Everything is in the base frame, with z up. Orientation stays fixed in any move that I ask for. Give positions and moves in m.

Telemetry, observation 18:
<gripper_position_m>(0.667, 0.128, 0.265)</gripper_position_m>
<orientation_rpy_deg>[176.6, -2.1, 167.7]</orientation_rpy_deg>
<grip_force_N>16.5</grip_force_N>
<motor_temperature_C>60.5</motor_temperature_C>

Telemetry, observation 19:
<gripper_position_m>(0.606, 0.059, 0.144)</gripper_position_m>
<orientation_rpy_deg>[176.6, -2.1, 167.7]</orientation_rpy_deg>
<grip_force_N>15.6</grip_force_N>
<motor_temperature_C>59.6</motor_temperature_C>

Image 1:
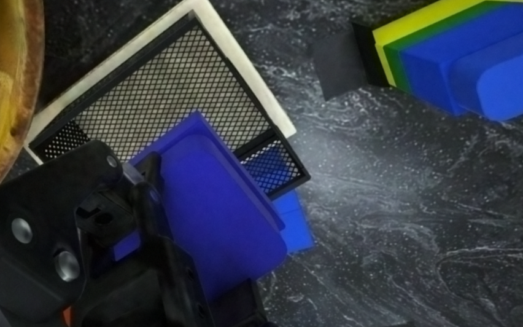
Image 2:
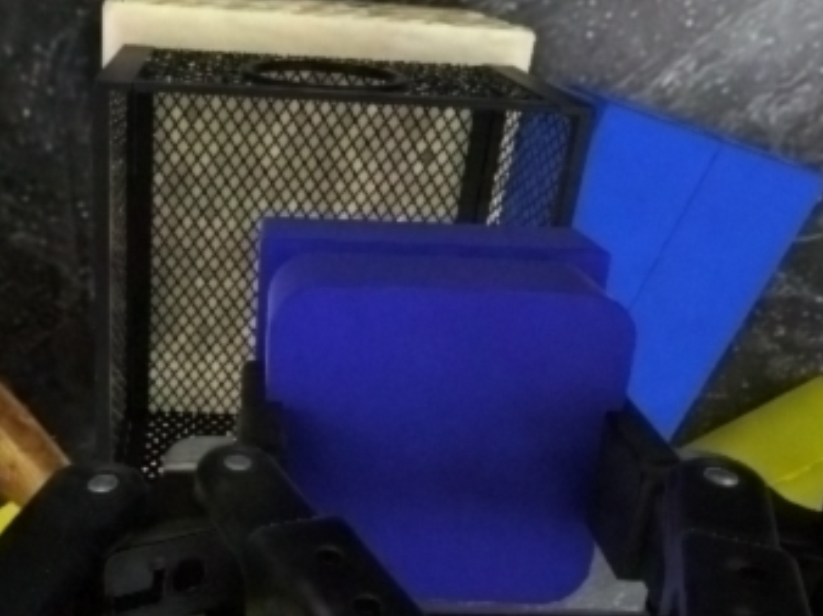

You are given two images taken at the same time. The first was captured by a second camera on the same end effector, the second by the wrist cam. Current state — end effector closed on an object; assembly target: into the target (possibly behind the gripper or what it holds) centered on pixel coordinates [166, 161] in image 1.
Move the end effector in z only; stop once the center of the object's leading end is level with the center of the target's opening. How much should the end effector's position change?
(0.000, 0.000, -0.010)
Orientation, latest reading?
[176.6, -2.1, 167.7]
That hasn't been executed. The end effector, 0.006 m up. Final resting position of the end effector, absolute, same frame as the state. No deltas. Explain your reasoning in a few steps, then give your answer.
Now at (0.606, 0.059, 0.144)
Move by (0.000, 0.000, 0.006)
x: 0.606 + 0.000 = 0.606
y: 0.059 + 0.000 = 0.059
z: 0.144 + 0.006 = 0.150
Answer: (0.606, 0.059, 0.150)
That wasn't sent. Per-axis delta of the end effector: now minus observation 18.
(-0.061, -0.069, -0.121)
